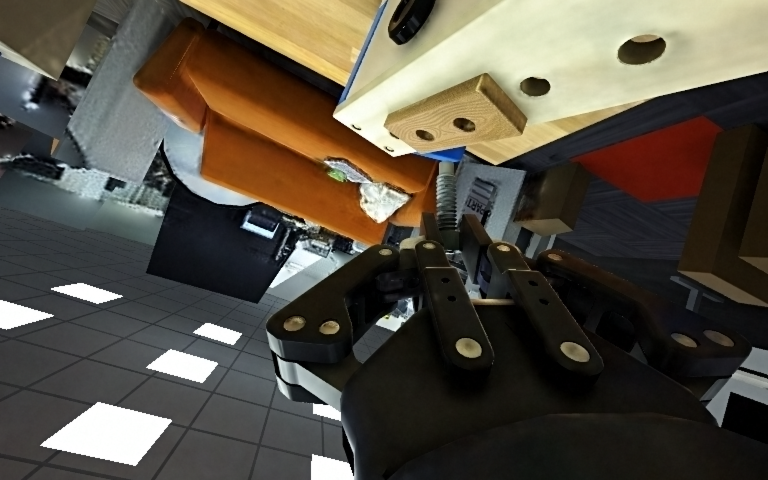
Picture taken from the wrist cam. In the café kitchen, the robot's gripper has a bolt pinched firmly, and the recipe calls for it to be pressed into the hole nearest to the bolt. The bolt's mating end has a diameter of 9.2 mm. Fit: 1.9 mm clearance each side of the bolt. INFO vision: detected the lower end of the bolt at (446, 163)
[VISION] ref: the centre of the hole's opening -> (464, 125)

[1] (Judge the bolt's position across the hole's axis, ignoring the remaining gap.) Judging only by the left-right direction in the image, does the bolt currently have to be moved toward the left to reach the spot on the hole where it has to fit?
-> No
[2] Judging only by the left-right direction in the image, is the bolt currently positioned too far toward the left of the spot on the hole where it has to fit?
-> Yes
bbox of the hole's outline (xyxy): [453, 118, 475, 131]
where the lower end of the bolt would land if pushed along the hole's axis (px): (461, 124)
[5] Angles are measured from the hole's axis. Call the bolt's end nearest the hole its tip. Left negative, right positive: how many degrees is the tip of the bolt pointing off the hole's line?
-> -20°
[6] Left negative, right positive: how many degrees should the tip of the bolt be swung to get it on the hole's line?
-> 20°
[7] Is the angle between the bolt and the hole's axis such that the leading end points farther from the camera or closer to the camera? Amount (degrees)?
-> farther, 4 degrees
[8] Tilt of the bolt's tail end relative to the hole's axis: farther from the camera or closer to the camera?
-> closer
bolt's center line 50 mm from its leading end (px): (446, 248)
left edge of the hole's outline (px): (453, 121)
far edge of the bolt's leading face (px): (445, 166)
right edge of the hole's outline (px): (474, 128)
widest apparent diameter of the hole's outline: 23 px
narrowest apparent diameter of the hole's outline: 12 px
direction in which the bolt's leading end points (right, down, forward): [0.03, -0.98, 0.18]
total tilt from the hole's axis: 20 degrees
